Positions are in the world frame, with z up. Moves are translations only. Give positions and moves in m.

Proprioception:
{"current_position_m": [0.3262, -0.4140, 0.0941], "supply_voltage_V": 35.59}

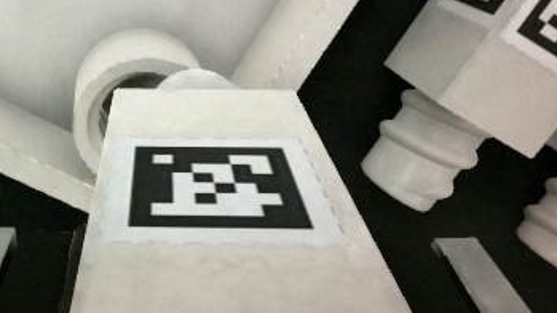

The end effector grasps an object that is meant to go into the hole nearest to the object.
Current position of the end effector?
[0.3262, -0.4140, 0.0941]
